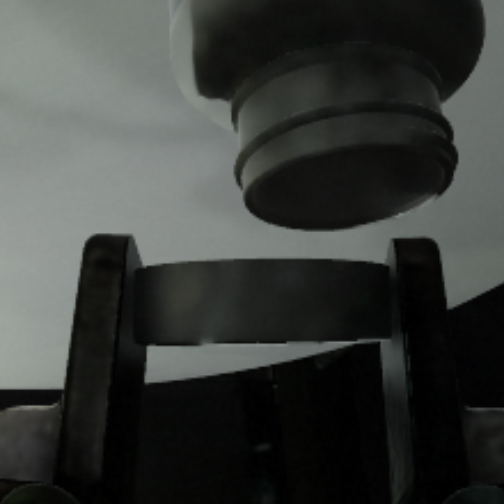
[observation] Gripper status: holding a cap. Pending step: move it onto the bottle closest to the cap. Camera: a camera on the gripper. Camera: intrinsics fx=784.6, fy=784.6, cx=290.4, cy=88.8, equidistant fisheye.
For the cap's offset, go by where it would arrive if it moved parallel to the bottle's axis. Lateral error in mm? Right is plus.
-15 mm
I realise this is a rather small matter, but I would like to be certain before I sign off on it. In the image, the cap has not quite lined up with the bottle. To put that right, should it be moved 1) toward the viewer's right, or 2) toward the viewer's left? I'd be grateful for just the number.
1
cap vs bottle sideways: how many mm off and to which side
15 mm, left
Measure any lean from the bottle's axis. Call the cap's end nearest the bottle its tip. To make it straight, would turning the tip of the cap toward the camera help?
No
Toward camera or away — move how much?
1 mm away from the camera.
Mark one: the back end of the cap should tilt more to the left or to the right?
right
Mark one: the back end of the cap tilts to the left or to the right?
left
